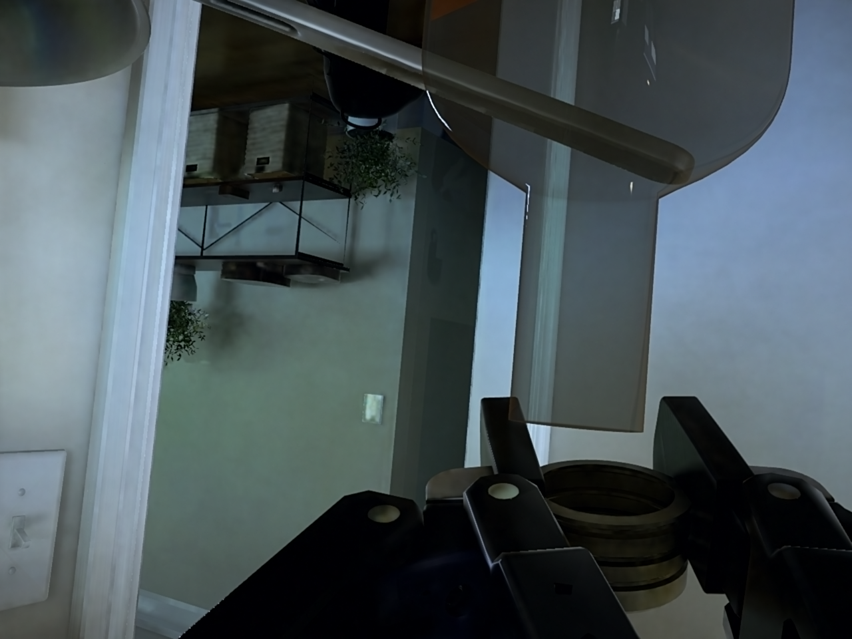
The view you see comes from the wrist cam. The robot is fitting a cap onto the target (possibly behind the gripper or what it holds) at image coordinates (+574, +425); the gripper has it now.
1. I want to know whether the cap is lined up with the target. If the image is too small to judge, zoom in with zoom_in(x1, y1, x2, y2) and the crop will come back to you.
zoom_in(400, 239, 800, 639)
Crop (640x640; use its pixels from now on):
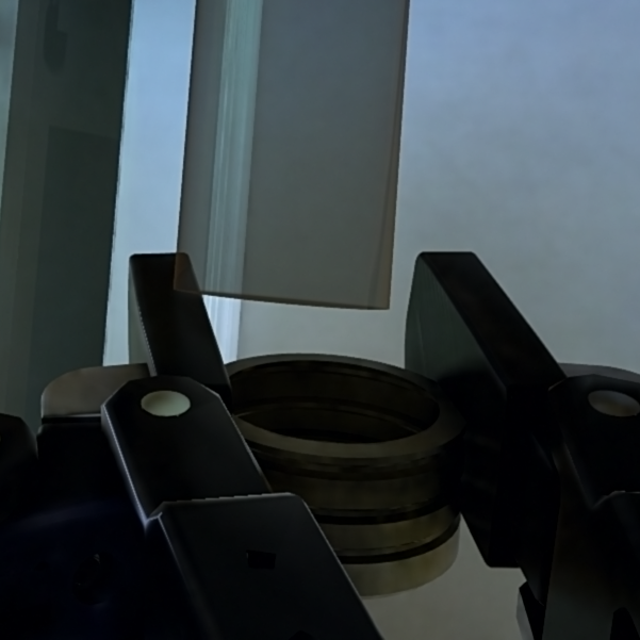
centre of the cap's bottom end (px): (327, 398)
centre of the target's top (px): (279, 298)
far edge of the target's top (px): (282, 294)
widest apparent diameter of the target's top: 217 px
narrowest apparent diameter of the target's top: 9 px
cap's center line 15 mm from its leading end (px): (321, 519)
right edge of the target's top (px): (390, 308)
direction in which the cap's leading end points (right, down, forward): [0.00, -0.98, -0.19]
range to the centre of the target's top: 15.8 cm
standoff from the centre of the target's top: 11 mm
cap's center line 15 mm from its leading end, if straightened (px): (318, 530)
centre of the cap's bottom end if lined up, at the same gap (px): (273, 392)
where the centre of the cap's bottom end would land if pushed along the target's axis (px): (333, 303)
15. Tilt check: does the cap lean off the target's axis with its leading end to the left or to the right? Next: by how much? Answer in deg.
left, 2°
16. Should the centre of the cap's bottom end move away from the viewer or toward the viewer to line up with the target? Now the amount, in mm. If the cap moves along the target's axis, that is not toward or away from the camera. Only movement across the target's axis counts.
Can't tell exactly from this view: probably between 7 mm toward and 4 mm away. I'd look again from closer, or from another side.
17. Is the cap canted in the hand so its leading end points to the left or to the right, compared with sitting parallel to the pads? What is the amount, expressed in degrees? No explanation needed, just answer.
0°
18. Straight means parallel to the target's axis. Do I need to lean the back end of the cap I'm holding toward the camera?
Yes.
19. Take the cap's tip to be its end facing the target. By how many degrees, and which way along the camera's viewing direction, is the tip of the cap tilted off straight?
15° toward the camera
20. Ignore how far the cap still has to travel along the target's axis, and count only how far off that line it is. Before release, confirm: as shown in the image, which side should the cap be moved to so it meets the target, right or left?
Left
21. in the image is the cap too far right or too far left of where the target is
too far right
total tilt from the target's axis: 15°
